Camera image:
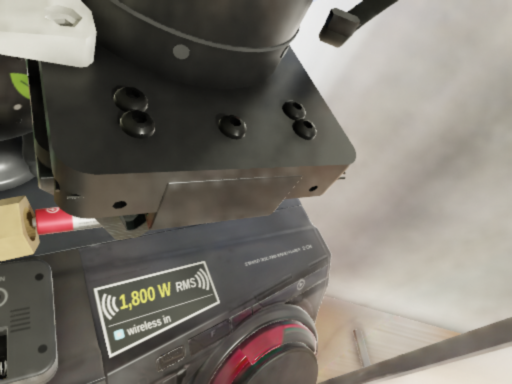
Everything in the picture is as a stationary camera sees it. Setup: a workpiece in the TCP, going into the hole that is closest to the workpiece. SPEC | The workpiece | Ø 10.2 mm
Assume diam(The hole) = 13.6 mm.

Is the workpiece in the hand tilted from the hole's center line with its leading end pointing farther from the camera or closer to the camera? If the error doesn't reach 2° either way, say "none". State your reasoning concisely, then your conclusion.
Leading end at (32, 222)
10 mm back along its center line: (61, 219)
If it were straight, that would be at (60, 217)
The difference has a component of 1.0 px farther from the camera
At about 0.49 px/mm, that's 1.0 / 0.49 = 2.0 mm
Its back end leans asin(2.0 / 10) = 12° that way, so its leading end points closer to the camera
Answer: closer
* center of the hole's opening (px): (29, 224)
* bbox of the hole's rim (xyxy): [23, 206, 35, 241]
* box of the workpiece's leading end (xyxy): [31, 210, 33, 235]
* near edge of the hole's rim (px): (24, 225)
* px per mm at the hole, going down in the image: 2.6
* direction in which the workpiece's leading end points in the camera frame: [-0.86, 0.09, -0.51]
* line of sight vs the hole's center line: 76°

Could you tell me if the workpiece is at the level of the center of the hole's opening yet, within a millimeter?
yes
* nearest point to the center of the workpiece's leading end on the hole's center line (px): (32, 223)
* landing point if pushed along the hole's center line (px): (30, 223)
